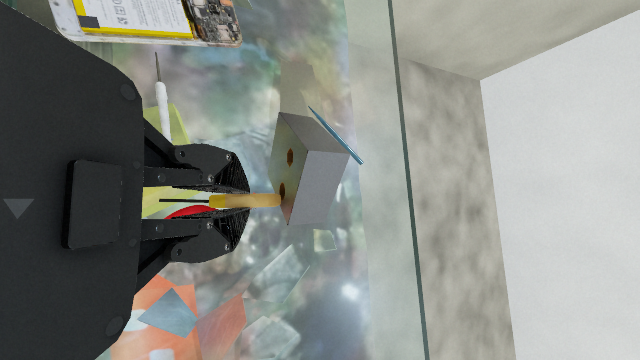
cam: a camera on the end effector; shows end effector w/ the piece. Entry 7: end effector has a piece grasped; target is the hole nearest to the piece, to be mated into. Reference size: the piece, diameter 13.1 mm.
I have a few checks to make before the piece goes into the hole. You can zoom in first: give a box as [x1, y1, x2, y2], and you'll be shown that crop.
[220, 150, 320, 250]
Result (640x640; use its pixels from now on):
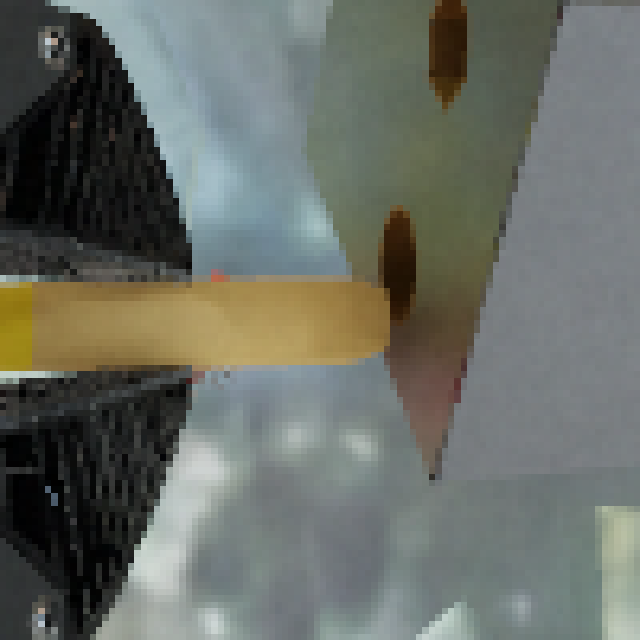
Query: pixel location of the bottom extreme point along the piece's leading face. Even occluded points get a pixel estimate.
[381, 355]
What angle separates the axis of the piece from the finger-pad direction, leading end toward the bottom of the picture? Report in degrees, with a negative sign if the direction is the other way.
0
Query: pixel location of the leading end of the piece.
[381, 319]
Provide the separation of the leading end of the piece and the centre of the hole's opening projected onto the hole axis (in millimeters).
2 mm
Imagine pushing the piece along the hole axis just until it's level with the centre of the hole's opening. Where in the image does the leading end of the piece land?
[393, 319]
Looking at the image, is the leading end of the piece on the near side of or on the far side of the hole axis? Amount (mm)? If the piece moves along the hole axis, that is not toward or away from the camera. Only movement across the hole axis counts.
Unclear from this view: probably between 0 mm and 13 mm to the far side. I'd look again from closer, or from another side.
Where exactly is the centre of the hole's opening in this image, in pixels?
[397, 265]
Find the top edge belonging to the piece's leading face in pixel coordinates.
[381, 284]
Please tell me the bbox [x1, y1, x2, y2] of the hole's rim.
[380, 210, 415, 321]
